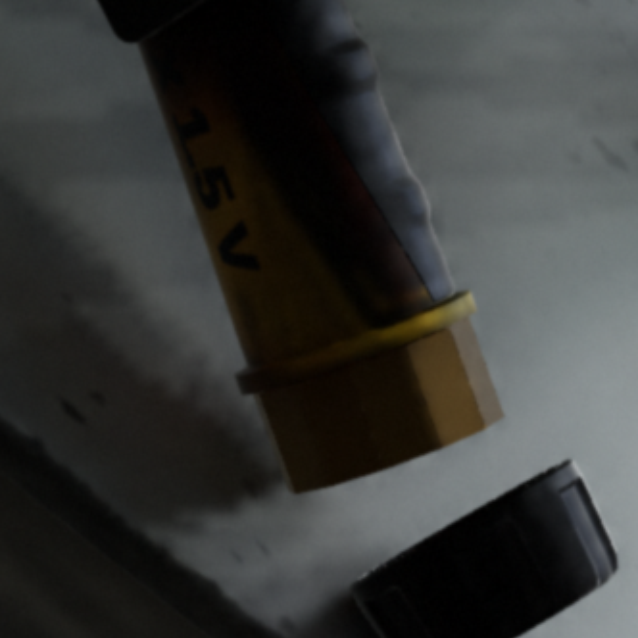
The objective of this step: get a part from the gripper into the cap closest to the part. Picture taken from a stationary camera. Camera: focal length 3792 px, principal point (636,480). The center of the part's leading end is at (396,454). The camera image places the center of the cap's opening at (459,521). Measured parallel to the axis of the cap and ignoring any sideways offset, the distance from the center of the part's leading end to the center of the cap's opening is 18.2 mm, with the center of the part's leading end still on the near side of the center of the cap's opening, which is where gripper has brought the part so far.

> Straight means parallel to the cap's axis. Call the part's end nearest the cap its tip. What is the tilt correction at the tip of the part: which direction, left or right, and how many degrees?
Right, 10°
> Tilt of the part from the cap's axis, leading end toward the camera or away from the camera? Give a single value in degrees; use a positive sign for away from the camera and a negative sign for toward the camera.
6
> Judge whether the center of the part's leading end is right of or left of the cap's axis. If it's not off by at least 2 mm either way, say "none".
left
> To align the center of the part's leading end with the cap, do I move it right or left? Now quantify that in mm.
right, 4.3 mm
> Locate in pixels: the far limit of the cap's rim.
(458,520)
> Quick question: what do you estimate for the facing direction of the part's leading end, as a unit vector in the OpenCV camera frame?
[0.33, 0.93, 0.12]
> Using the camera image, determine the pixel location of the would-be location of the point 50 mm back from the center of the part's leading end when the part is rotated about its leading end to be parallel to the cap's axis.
(271,238)
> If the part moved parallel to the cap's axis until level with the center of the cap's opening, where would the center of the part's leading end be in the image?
(441,532)
